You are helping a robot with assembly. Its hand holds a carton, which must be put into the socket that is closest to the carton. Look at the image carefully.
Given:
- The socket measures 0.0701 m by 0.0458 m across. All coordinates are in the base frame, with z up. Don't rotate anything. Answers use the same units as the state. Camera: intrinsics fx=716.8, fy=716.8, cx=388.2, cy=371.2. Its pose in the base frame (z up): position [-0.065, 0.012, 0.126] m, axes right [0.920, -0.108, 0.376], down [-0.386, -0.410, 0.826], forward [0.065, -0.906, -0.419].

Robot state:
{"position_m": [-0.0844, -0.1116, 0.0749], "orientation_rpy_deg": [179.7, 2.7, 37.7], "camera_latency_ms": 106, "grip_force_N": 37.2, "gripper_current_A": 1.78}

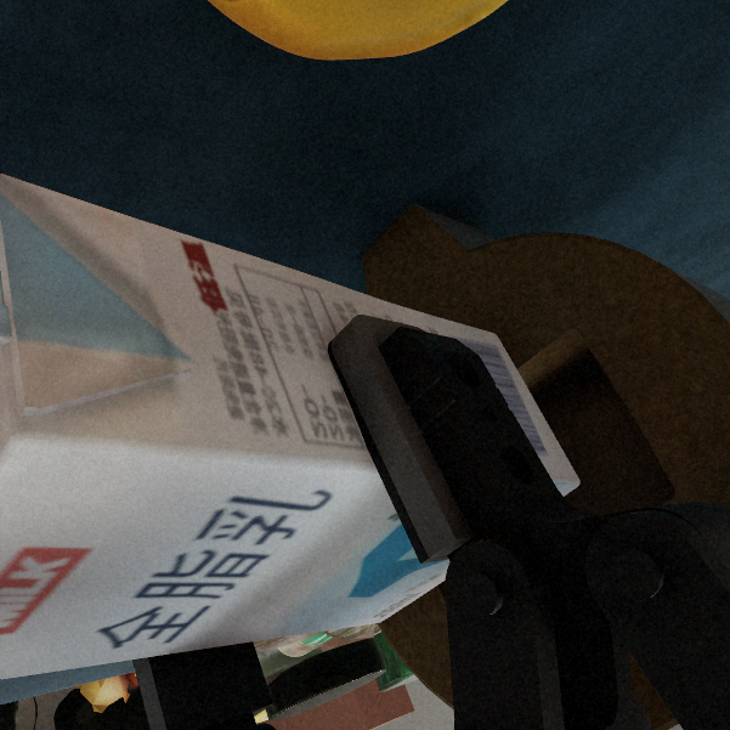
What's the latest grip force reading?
37.2 N

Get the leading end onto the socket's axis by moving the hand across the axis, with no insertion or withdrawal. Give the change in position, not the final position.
[0.0042, 0.0034, 0.0032]
